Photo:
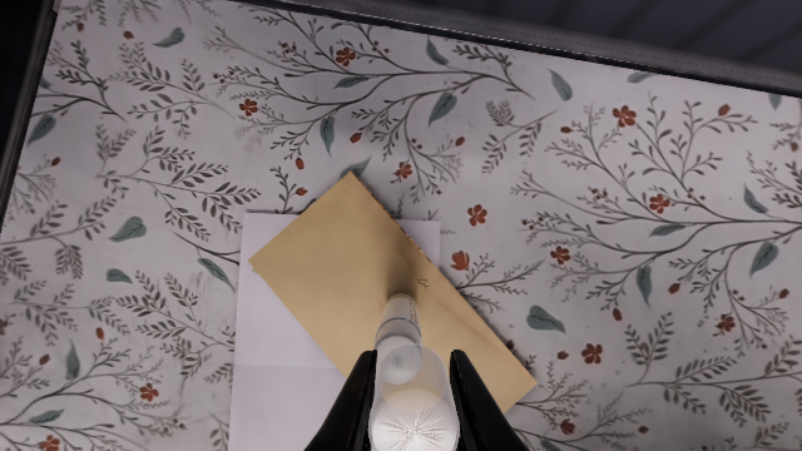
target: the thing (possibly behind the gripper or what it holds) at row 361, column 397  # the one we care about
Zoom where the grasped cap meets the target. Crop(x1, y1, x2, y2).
crop(350, 281, 520, 451)
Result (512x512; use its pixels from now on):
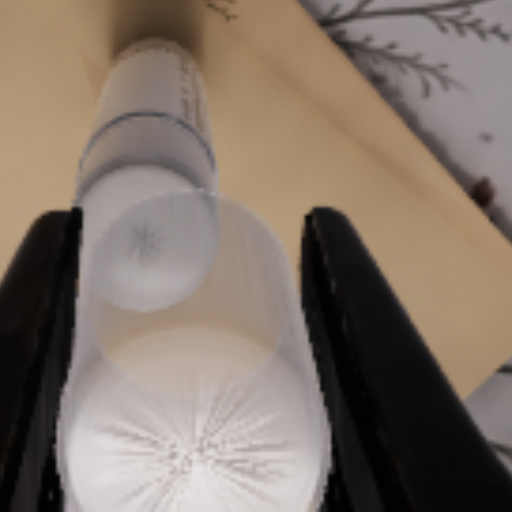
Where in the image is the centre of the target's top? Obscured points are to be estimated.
(142, 241)
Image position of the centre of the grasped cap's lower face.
(187, 294)
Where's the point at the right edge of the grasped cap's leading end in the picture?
(295, 297)
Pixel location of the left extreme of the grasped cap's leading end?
(79, 290)
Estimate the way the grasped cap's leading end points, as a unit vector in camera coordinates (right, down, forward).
[0.02, -0.04, 1.00]
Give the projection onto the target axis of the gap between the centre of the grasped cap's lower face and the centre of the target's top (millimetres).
24.5 mm
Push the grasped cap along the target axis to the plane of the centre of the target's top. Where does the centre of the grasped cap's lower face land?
(184, 212)
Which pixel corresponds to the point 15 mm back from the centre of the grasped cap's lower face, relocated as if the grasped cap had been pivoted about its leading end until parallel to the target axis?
(189, 367)
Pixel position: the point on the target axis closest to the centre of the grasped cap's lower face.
(135, 330)
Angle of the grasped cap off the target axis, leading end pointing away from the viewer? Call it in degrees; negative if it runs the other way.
-5
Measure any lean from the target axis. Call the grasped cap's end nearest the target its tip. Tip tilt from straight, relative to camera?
5° toward the camera.
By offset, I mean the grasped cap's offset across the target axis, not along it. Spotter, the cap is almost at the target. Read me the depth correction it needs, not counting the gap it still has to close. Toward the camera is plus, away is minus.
-4.5 mm
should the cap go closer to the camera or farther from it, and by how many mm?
farther from the camera, 4.5 mm
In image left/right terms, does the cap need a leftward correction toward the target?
Yes
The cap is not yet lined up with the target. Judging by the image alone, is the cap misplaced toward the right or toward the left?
Toward the right
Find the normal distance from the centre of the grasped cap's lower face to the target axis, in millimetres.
7.6 mm
